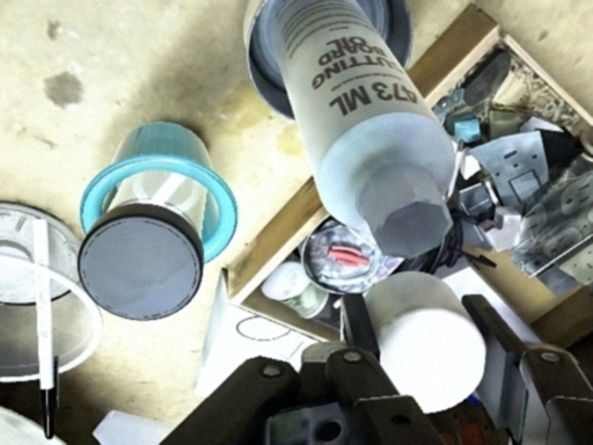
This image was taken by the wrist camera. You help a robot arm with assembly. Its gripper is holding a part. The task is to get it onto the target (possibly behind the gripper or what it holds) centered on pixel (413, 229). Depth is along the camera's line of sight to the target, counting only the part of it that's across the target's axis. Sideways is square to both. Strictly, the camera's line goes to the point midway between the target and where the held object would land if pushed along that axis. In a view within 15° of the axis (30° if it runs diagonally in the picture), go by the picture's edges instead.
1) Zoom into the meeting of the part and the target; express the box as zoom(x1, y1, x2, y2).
zoom(190, 125, 510, 445)
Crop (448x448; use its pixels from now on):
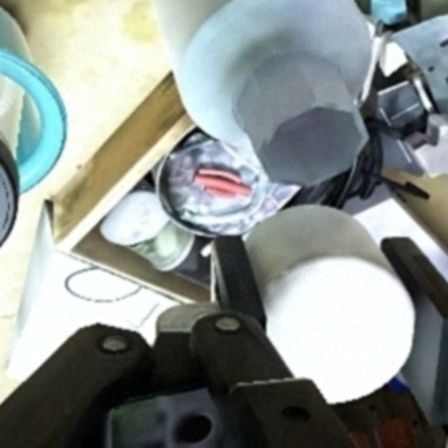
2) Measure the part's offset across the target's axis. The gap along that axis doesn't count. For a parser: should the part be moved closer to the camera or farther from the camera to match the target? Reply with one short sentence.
It should be moved closer to the camera.
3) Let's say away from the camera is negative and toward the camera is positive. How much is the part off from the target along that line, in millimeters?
-12 mm
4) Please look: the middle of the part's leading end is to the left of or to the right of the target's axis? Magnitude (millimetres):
Left, 12 mm
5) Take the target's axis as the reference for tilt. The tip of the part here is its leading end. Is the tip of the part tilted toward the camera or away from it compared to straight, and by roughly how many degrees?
Away from the camera, 26°
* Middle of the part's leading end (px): [306, 271]
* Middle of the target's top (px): [312, 146]
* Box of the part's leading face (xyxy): [234, 203, 379, 335]
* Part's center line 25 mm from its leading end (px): [332, 331]
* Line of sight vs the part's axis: 29°
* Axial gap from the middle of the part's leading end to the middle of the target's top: 23 mm
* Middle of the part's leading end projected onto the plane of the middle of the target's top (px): [277, 199]
